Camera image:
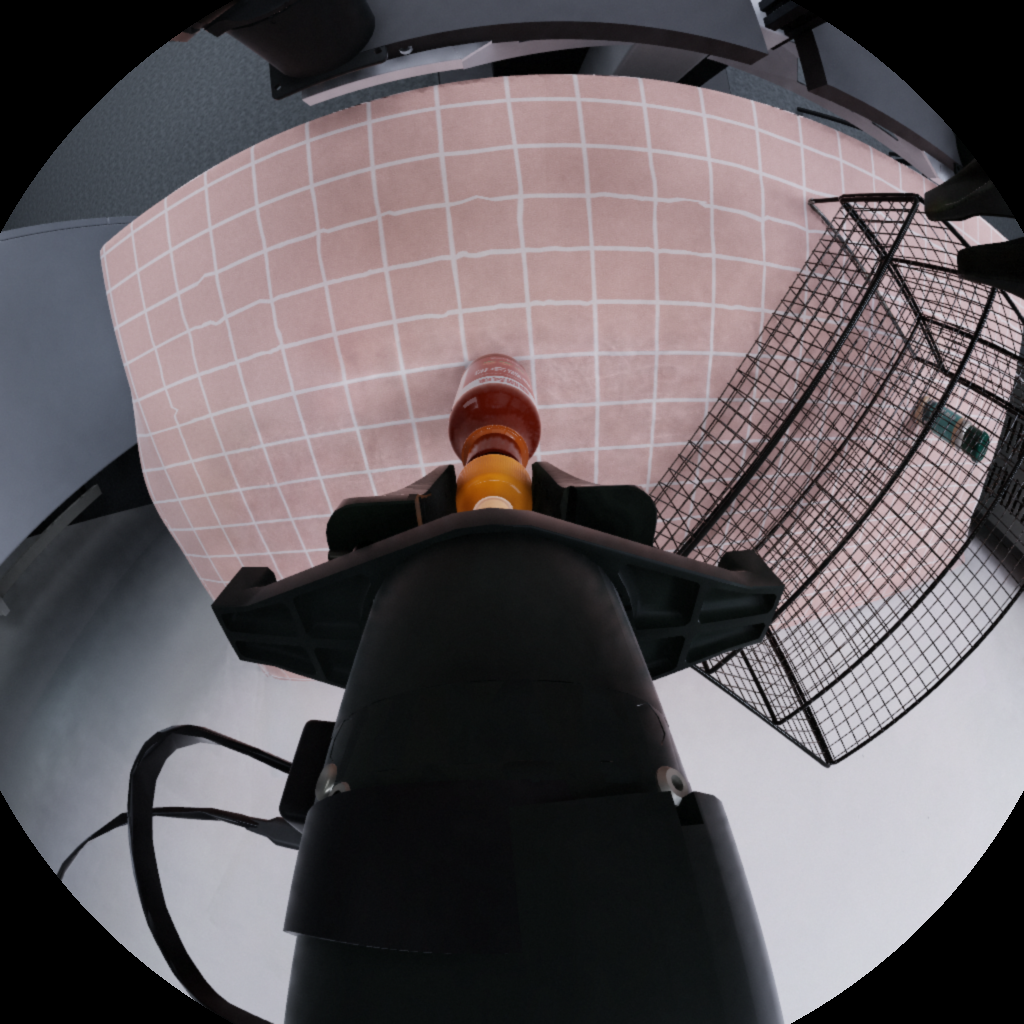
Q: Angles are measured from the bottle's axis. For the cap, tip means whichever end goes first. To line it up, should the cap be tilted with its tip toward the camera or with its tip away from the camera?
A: Tilt it 4° with its tip toward the camera.
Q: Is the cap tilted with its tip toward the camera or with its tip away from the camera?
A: It's tilted 4° with its tip away from the camera.
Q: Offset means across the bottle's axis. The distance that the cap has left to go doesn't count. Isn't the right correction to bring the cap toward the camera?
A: Yes
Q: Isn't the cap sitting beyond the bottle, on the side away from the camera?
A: Yes
